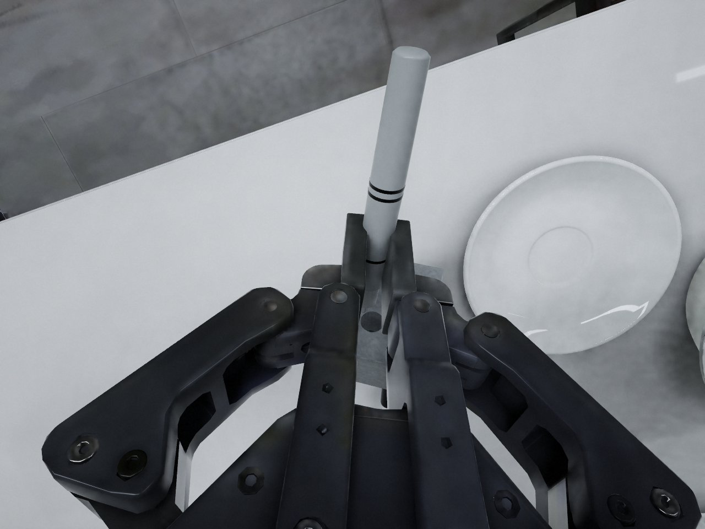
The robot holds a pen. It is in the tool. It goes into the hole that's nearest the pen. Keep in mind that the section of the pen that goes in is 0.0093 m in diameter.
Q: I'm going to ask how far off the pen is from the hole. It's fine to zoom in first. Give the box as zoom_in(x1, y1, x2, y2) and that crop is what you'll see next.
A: zoom_in(320, 250, 420, 350)
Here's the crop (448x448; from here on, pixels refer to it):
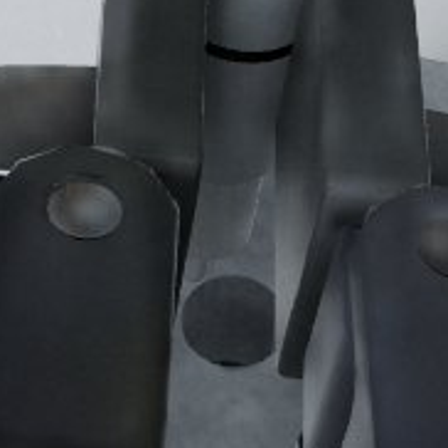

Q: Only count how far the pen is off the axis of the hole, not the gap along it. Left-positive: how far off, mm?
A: 4 mm

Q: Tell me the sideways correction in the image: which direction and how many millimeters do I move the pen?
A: Right, 4 mm

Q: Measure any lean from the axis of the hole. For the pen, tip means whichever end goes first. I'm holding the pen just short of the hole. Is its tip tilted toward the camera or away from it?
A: Toward the camera.

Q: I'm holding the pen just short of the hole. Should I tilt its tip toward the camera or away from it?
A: Away from the camera.

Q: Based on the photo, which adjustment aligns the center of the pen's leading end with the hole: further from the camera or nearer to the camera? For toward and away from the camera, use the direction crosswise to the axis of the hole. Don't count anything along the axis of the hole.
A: nearer

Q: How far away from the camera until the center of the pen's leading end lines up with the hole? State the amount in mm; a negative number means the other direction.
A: -1

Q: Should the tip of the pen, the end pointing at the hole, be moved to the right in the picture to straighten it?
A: Yes

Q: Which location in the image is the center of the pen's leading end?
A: [191, 278]

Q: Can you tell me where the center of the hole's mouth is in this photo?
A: [233, 320]

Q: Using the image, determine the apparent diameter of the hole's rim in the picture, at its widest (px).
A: 106

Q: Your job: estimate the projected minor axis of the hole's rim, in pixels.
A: 92

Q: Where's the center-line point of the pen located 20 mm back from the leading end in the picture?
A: [217, 126]

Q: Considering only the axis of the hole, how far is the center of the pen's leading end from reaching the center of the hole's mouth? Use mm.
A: 6 mm

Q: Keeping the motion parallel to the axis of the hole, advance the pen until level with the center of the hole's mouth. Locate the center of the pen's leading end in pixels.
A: [189, 311]

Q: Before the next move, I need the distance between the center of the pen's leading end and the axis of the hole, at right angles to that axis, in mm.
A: 4
